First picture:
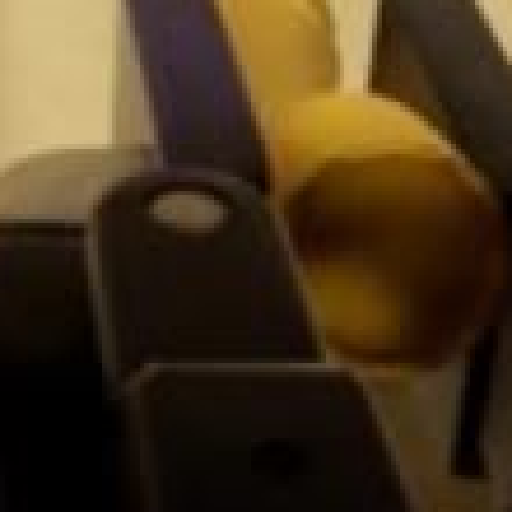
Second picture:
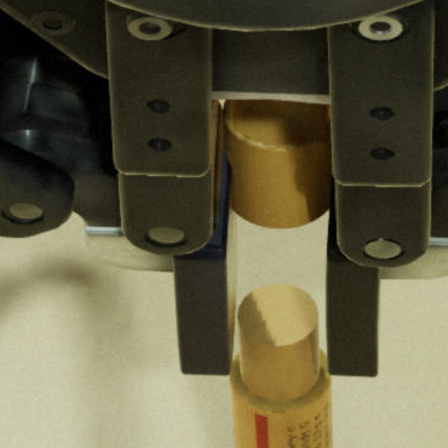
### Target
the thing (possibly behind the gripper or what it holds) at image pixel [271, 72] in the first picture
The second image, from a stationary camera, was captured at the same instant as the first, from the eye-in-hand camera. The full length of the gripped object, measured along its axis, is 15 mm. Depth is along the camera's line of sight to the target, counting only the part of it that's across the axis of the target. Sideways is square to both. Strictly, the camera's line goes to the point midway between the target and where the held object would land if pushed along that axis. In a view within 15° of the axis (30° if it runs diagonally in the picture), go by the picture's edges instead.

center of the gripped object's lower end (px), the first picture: (345, 198)
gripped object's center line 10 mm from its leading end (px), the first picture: (375, 238)
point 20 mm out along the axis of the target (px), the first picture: (308, 139)
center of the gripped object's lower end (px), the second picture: (280, 190)
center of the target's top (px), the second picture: (277, 314)
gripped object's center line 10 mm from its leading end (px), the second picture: (280, 137)
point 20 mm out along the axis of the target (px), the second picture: (273, 222)
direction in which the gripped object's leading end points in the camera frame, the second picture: [0.06, 0.69, 0.72]
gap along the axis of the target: 2.87 cm
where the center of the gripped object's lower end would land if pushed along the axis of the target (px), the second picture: (286, 323)
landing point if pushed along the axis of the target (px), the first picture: (286, 92)
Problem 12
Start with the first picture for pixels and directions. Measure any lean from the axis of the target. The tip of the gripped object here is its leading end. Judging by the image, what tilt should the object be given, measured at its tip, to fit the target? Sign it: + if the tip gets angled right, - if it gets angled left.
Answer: 3°
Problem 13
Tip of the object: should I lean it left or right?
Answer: Right.
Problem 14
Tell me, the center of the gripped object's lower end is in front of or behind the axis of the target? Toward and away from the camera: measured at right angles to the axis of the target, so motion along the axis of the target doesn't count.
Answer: behind
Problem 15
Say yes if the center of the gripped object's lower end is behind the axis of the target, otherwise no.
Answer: yes
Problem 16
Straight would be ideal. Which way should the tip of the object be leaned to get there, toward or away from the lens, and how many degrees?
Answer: Toward the lens, 2°
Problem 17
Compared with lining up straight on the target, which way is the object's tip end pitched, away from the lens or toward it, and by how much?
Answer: Away from the lens, 2°
